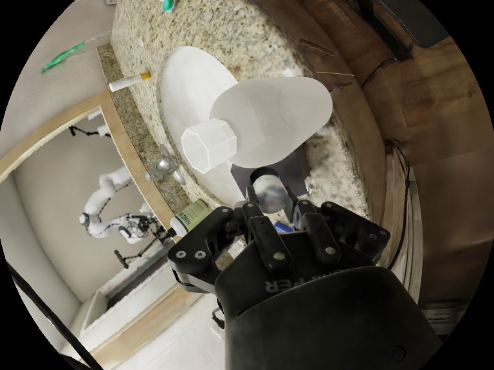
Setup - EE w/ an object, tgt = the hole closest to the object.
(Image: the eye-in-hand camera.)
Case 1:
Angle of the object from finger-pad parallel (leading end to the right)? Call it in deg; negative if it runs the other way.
-1
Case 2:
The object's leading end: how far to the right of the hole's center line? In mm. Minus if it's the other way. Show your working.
Leading end at (267, 189), hole at (264, 180)
Gap along the axis ≈ 20.4 mm
Pushed straight in, it lands at (266, 178)
Its miss has a component of 1.6 px to the right
Scale that way ≈ 0.92 px/mm
Offset = 1.6 / 0.92 = 1.7 mm
Answer: 1.7
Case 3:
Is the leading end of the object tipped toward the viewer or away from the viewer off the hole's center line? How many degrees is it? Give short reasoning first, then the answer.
Leading end at (267, 189)
20 mm back along its center line: (271, 199)
If it were straight, that would be at (268, 201)
The difference has a component of 1.3 px toward the viewer
At about 0.91 px/mm, that's 1.3 / 0.91 = 1.4 mm
Its tail end leans asin(1.4 / 20) = 4° that way, so its leading end points away from the viewer
Answer: 4° away
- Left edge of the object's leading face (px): (252, 191)
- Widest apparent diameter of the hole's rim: 30 px
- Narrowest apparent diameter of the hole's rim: 26 px
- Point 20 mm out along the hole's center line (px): (265, 190)
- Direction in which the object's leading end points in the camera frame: [-0.08, -0.43, 0.90]
